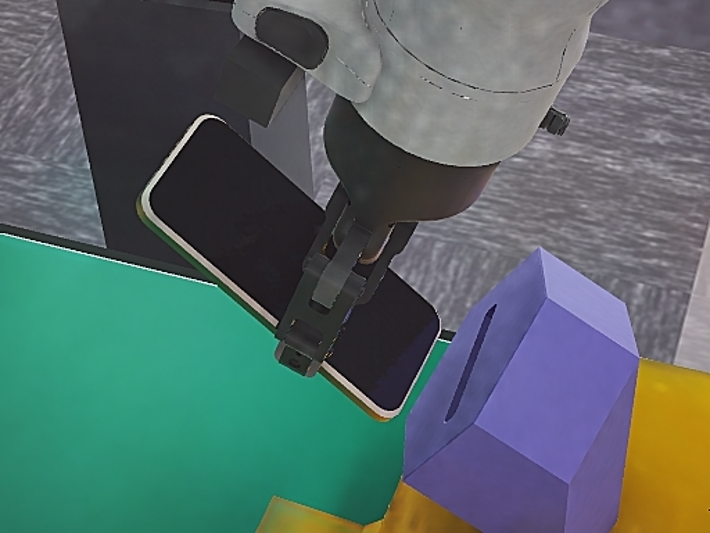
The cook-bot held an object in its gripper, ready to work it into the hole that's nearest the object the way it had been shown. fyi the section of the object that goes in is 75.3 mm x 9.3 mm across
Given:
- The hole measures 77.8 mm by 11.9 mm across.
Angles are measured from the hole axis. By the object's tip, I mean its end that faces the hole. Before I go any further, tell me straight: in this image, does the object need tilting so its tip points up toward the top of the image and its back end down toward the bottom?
Yes

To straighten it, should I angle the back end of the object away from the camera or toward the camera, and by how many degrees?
Away from the camera, 4 degrees

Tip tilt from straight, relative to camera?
4° away from the camera.

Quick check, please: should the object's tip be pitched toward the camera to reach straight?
Yes

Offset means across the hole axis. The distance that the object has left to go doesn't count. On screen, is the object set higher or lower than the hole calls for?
lower

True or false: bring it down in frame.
False
